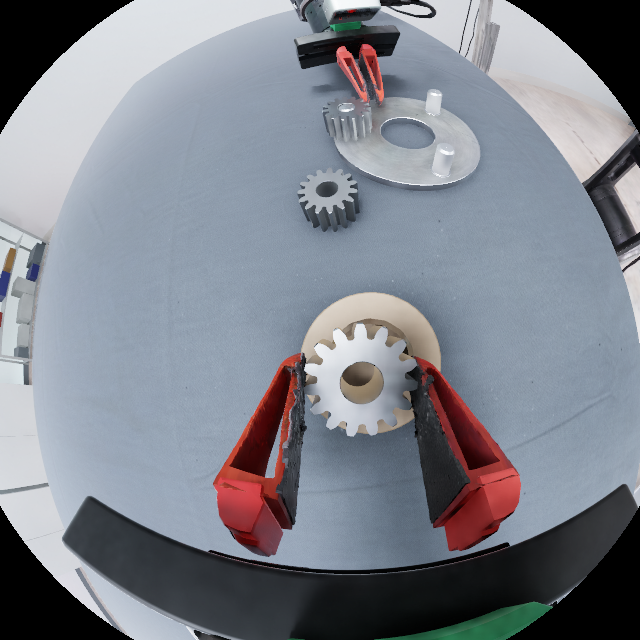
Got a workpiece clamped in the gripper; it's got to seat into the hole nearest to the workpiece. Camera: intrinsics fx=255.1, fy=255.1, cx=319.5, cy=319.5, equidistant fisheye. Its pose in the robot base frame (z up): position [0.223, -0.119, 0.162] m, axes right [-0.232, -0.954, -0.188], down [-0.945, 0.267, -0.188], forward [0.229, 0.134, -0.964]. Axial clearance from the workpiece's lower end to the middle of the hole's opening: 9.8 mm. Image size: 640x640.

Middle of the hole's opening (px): (370,362)
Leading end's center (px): (357,370)
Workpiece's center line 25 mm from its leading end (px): (361,383)
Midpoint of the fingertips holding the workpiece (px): (359,369)
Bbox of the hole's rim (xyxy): [326, 318, 414, 406]
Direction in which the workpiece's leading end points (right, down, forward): [0.09, 0.01, 1.00]
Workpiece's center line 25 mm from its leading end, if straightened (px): (354,370)
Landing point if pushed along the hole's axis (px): (358,369)
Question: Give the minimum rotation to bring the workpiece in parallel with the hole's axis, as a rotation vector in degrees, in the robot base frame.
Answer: [-3, 11, 0]
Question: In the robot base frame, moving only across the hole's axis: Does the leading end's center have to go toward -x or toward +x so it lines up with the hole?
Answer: +x
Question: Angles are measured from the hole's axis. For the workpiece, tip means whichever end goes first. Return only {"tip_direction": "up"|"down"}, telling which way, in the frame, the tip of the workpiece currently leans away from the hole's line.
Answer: {"tip_direction": "up"}
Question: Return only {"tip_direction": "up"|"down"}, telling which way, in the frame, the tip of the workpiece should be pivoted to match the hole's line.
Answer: {"tip_direction": "down"}
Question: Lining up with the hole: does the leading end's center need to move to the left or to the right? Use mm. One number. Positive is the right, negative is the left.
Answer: +6.0
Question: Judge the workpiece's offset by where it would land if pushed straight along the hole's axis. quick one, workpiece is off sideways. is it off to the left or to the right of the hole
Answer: to the left
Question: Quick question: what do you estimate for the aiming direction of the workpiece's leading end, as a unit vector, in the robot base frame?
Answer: [0.20, 0.05, -0.98]
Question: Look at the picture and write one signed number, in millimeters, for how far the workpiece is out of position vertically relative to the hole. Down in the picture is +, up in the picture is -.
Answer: +3.5 mm
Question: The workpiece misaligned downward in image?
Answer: Yes
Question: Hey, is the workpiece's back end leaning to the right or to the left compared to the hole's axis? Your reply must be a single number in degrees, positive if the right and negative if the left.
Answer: +5.7
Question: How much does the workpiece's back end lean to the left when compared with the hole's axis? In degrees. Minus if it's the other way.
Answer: -5.7
